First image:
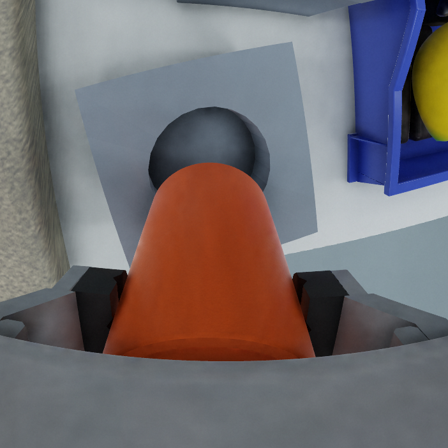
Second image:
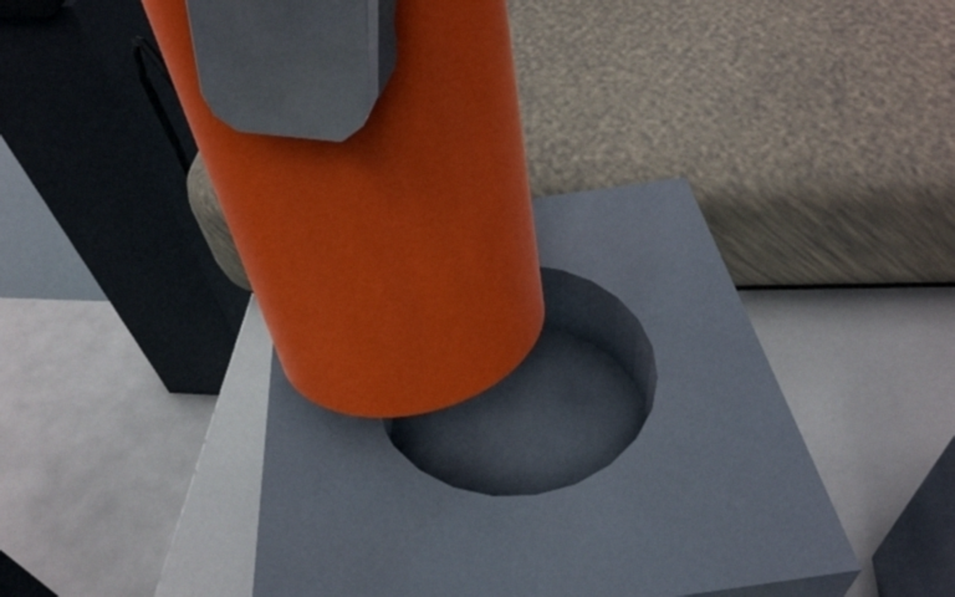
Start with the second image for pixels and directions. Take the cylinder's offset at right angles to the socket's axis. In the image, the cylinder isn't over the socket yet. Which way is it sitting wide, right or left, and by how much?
Left, 16.9 mm
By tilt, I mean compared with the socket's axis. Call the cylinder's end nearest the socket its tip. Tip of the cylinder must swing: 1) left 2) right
1
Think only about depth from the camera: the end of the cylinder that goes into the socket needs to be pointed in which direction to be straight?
Away from the camera
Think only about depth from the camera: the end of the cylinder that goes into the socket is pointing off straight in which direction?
Toward the camera
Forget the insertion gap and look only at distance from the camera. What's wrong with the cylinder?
Too far from the camera.
